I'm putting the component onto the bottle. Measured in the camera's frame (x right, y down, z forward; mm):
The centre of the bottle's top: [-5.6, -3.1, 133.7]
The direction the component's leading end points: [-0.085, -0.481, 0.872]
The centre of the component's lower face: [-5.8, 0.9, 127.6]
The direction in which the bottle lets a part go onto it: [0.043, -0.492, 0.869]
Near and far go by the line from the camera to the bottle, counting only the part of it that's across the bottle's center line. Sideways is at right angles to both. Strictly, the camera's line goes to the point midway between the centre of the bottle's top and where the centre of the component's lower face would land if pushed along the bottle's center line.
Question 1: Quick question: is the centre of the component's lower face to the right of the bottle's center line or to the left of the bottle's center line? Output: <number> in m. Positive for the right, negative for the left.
0.000
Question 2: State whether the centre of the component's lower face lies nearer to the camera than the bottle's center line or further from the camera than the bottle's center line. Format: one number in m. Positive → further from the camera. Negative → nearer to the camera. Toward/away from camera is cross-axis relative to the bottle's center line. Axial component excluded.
0.000
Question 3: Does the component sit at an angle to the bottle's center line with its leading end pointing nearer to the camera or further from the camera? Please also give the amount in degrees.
2° further
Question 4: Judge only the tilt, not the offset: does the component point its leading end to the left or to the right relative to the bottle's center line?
left
